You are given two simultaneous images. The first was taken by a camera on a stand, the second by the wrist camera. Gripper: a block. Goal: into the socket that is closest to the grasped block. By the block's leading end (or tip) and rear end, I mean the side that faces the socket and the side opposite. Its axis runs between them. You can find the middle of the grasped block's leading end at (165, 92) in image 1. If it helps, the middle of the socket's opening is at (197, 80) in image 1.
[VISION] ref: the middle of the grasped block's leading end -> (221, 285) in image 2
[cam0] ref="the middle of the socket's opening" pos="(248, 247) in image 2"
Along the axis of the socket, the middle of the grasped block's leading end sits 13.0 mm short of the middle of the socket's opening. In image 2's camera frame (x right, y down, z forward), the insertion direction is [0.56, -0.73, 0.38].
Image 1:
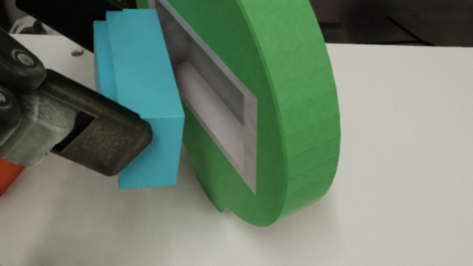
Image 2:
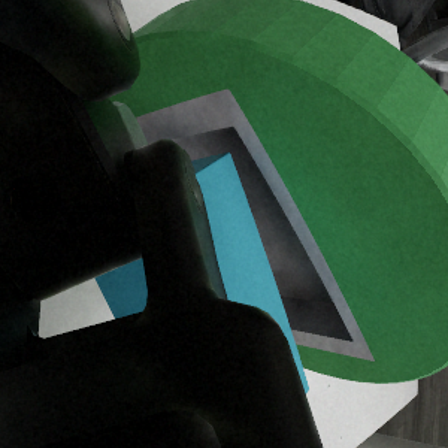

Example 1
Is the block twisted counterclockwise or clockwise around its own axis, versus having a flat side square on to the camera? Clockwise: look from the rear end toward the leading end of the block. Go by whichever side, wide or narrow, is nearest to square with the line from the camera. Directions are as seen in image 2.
Clockwise
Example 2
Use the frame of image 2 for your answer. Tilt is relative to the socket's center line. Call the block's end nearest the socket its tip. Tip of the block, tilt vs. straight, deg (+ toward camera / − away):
-18°
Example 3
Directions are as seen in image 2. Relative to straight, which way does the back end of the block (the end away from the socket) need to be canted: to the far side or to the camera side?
Far side
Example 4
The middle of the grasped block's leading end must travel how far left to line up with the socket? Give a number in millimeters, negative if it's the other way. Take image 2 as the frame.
0.2
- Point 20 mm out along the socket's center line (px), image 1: (147, 98)
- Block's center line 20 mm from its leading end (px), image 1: (109, 93)
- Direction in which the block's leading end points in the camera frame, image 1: [0.96, -0.05, 0.29]
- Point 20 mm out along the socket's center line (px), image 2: (205, 305)
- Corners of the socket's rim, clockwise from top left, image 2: (131, 149), (233, 126), (353, 342), (256, 322)
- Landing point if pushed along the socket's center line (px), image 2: (249, 248)
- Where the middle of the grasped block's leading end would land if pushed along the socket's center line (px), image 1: (197, 80)
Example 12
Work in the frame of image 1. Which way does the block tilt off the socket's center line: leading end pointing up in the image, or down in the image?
Down
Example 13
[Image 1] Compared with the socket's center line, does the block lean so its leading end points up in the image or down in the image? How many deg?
Down, 19°
